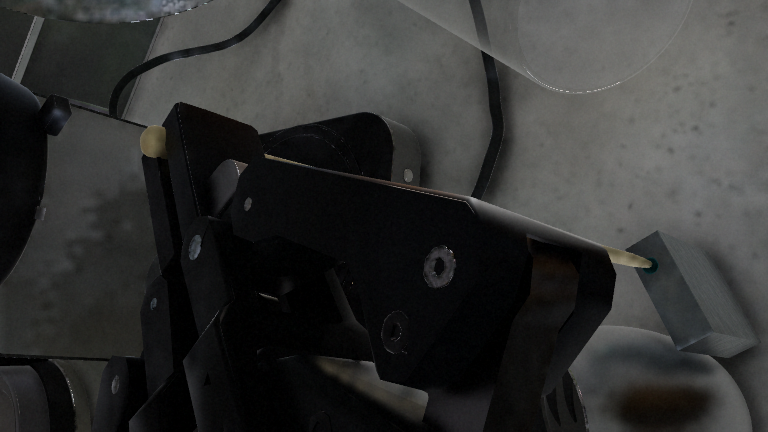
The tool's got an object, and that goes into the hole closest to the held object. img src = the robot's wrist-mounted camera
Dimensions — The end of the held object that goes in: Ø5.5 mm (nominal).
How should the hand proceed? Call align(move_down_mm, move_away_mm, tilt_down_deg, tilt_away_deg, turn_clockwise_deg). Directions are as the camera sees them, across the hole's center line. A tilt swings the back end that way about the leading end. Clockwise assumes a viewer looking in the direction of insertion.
align(0.5, 0.1, -2, -5, 0)
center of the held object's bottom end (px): (650, 264)
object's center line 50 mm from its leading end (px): (583, 248)

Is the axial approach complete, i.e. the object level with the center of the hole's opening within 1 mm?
yes
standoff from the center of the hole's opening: 0.7 mm
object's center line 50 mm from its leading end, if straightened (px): (594, 245)
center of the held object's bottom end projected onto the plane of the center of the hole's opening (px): (650, 264)
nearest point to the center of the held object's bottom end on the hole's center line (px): (649, 265)
